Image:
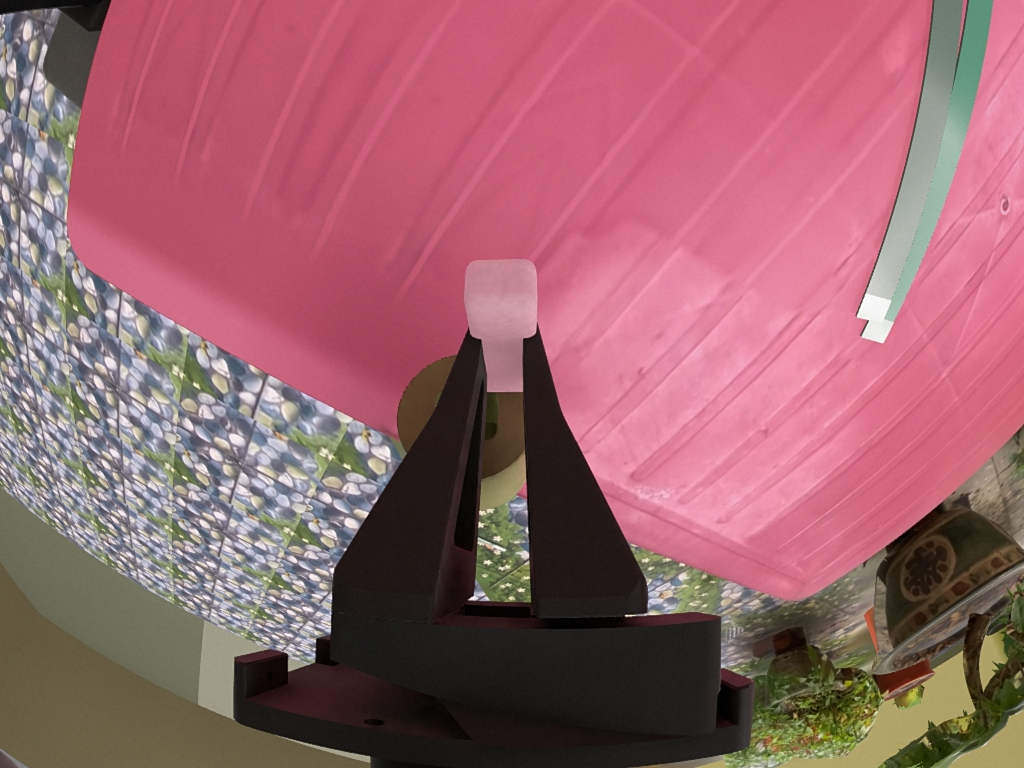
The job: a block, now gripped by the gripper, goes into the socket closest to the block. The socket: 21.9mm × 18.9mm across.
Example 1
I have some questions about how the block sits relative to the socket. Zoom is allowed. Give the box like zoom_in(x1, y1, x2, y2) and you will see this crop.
zoom_in(420, 260, 660, 500)
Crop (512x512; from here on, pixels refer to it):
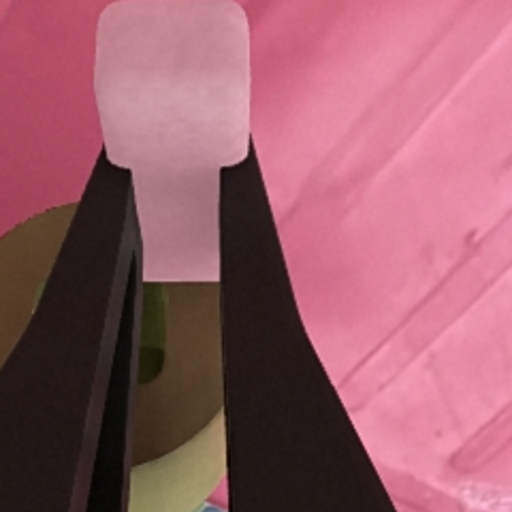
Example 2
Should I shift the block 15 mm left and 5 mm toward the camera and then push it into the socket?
No. Roll the block 2° clockwise, as seen from its rear end. Then make that move, and guide it straight in.
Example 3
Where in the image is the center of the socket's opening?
(98, 327)
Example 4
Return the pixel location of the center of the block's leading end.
(186, 245)
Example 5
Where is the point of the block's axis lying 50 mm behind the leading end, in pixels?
(170, 36)
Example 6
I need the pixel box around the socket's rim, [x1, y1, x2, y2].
[28, 273, 167, 384]
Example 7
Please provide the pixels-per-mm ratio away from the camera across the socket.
5.7
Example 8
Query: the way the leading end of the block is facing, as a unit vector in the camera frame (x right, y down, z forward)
[0.03, 0.43, 0.90]
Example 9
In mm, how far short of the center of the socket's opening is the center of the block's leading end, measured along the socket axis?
15 mm
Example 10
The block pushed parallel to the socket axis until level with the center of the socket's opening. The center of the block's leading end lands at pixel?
(187, 288)
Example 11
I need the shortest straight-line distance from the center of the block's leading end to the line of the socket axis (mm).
16 mm
